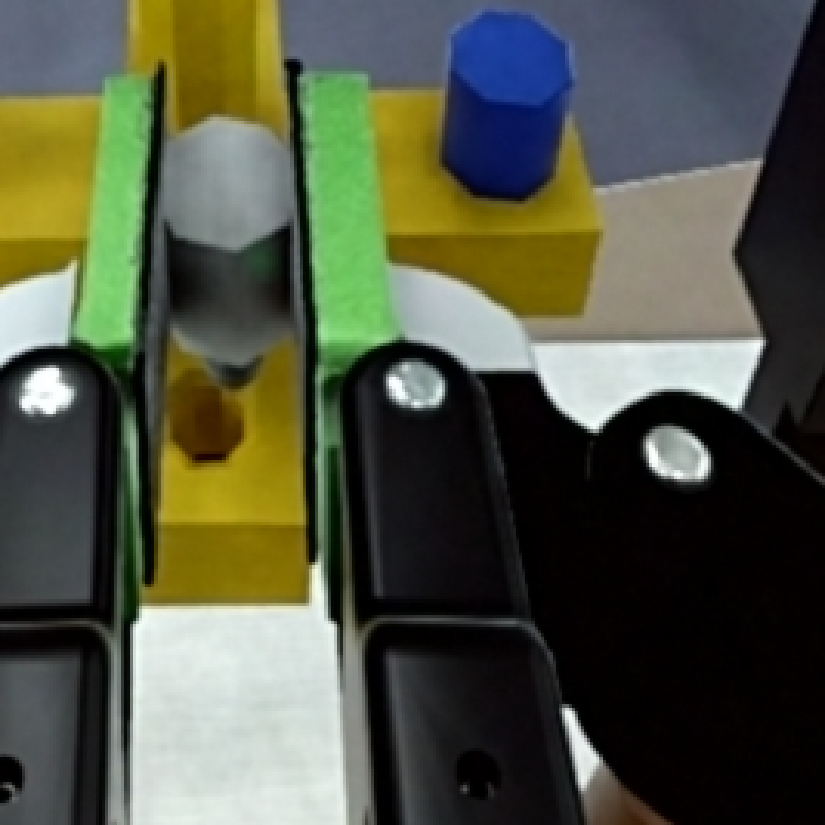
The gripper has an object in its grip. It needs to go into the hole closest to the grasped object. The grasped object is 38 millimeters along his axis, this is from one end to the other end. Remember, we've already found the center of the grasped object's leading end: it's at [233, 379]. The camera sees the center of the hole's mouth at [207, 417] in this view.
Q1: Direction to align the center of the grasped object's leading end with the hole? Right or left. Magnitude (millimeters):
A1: 3.3 mm left
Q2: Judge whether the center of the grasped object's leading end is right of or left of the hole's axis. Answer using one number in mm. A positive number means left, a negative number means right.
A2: -3.3
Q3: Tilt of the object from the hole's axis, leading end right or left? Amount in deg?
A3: 1 deg right
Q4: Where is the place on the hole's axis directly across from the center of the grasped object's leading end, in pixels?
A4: [206, 402]
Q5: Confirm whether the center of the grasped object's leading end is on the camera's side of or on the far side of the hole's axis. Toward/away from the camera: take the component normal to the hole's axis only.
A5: Far side
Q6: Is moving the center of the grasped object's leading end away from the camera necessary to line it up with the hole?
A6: No
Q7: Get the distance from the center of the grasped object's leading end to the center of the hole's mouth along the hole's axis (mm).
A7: 3.3
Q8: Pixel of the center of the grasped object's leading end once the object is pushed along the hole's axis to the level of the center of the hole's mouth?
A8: [234, 393]
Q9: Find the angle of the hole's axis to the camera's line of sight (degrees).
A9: 27
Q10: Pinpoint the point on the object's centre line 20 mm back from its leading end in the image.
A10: [229, 280]
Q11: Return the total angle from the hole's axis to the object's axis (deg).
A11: 1
